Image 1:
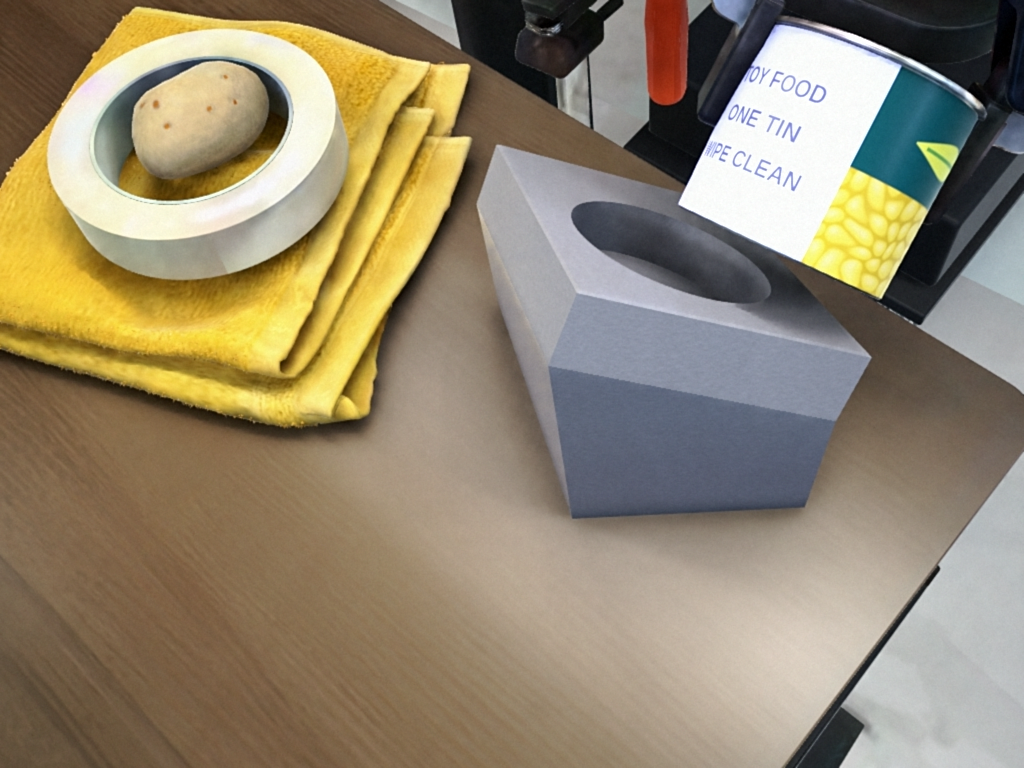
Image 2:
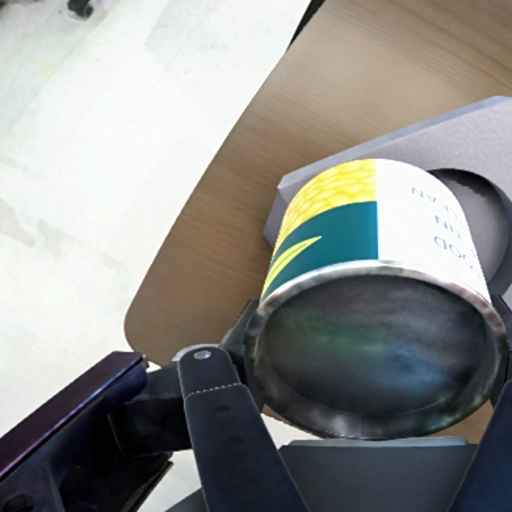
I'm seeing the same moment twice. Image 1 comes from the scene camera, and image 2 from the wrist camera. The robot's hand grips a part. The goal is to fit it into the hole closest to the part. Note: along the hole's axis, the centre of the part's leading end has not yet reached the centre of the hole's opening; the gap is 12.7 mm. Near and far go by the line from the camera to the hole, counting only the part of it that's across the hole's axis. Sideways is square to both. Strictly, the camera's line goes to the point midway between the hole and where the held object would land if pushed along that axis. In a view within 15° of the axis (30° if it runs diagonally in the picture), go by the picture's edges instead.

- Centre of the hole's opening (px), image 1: (671,249)
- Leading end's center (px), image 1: (776,252)
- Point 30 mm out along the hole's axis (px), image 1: (711,156)
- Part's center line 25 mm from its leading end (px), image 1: (818,172)
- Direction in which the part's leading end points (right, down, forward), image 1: [-0.41, 0.89, 0.22]
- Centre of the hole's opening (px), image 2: (444,252)
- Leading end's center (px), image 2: (374,244)
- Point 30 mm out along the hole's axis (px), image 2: (464,285)
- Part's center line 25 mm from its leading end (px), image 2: (374,292)
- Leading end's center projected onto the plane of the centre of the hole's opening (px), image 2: (371,233)
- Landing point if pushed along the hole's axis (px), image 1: (758,291)
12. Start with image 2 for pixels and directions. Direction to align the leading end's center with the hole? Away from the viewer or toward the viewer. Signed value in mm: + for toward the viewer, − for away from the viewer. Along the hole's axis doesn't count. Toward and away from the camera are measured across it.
-19
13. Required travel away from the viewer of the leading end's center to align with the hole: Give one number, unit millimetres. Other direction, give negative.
19
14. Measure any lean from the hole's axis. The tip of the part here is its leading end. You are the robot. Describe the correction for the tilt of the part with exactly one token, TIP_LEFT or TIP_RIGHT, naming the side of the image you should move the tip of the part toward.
TIP_LEFT
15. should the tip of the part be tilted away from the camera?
yes
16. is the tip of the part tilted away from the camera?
no
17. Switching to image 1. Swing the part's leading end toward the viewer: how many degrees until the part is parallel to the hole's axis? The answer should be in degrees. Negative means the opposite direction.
-15
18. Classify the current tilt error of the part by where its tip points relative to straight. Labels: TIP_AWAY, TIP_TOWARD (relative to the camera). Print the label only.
TIP_TOWARD
